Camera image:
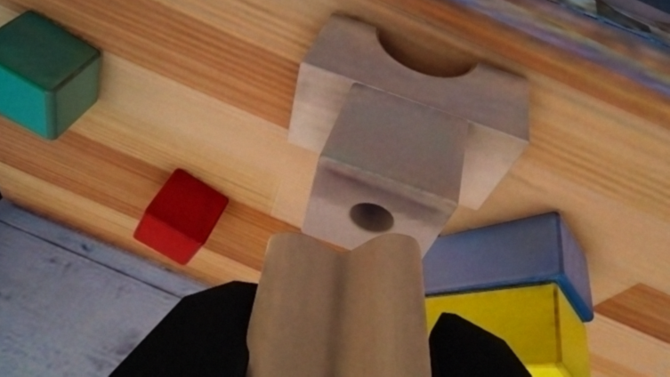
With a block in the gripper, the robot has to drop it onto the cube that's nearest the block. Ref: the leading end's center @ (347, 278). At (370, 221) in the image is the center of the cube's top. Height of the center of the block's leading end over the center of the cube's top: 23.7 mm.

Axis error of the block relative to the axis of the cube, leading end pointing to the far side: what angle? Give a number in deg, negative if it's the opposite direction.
6
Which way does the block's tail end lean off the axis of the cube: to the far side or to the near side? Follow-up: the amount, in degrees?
near side, 6°
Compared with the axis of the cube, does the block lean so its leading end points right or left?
left
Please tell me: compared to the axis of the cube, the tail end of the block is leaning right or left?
right
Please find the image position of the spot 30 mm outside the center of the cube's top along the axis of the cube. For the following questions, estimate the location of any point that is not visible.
(333, 346)
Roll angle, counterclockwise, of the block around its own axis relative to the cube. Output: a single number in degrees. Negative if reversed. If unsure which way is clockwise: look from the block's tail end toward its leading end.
17
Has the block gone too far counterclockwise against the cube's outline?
Yes
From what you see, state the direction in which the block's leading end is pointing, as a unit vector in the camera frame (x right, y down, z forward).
[0.09, -0.68, 0.72]
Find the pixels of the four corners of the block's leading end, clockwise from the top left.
(264, 230), (423, 230), (415, 317), (288, 314)
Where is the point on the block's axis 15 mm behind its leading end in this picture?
(341, 365)
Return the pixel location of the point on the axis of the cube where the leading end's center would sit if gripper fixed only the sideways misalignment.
(342, 315)
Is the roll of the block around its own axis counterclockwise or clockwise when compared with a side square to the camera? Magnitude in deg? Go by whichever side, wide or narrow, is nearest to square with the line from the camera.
counterclockwise, 6°
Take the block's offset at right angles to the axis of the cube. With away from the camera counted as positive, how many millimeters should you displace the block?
13.9 mm
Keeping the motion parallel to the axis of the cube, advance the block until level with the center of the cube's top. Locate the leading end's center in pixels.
(377, 180)
